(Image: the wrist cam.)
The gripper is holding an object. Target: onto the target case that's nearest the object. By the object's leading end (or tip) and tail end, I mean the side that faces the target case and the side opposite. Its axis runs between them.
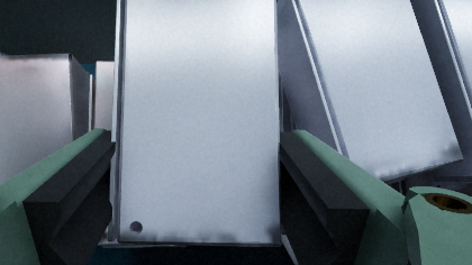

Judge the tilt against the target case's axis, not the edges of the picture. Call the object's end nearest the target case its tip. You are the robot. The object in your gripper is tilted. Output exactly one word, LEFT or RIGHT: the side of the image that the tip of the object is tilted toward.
RIGHT
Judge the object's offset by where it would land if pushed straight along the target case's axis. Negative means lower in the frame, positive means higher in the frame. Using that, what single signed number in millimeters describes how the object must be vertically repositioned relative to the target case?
+5 mm
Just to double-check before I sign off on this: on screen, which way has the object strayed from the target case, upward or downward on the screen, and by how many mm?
Downward, 5 mm
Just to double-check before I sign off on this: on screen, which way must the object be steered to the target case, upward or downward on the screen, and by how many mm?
Upward, 5 mm
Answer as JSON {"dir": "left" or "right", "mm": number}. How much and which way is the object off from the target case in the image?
{"dir": "left", "mm": 24}
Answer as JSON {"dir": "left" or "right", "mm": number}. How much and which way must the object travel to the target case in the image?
{"dir": "right", "mm": 24}
